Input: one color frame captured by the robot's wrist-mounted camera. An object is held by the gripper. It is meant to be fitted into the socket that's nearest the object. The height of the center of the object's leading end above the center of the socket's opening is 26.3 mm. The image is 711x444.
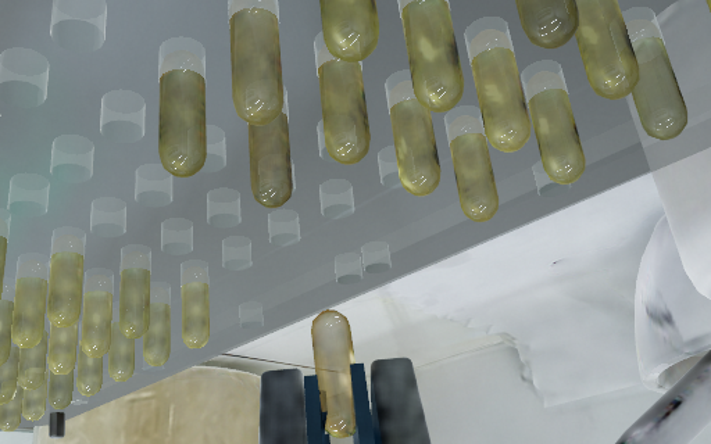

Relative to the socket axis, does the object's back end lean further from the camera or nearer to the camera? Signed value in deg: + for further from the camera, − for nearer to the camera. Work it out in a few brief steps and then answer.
If it were straight, the object would be seen about 71° from end-on
It's seen about 66° from end-on
Its back end leans 71 - 66 = 5° nearer to the camera, so its leading end points further from the camera
Answer: -5
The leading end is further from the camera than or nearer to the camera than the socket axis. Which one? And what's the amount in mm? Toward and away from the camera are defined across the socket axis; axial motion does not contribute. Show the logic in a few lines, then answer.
Leading end at [328, 311], socket at [338, 152]
Gap along the axis ≈ 26.3 mm
Pushed straight in, it lands at [314, 164]
Its miss has a component of 8.7 px further from the camera
Scale that way ≈ 3.04 px/mm
Offset = 8.7 / 3.04 = 2.9 mm
Answer: 2.9 mm further
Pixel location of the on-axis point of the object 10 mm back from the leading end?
[336, 373]
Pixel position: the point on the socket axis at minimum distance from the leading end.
[355, 302]
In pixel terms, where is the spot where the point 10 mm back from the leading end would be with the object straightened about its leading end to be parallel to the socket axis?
[334, 375]
